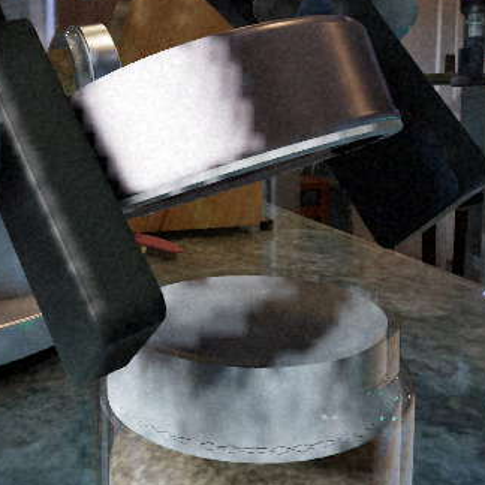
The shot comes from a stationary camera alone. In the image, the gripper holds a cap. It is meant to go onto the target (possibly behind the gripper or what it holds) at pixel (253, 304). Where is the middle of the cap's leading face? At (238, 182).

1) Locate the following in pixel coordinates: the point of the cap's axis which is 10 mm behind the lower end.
(216, 111)
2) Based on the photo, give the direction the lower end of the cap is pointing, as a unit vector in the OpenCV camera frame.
[0.30, 0.95, -0.07]
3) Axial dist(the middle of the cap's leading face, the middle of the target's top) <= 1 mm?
no
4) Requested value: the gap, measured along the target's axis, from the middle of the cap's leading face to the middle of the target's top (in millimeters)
17 mm
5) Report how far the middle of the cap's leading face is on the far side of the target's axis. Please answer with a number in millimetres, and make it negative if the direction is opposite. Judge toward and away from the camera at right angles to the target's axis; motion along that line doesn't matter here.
-2
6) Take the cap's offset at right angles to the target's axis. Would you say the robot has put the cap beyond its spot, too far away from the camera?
No
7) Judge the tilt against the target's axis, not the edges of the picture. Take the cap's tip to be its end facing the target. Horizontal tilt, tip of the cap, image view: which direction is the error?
Right
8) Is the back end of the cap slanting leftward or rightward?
It slants leftward.
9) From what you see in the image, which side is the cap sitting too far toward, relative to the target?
The left
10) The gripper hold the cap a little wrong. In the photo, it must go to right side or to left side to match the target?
Right side
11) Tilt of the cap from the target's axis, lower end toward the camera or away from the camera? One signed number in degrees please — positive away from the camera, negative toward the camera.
-9.8
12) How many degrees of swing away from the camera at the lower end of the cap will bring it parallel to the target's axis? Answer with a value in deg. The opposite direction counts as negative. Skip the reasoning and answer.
9.8
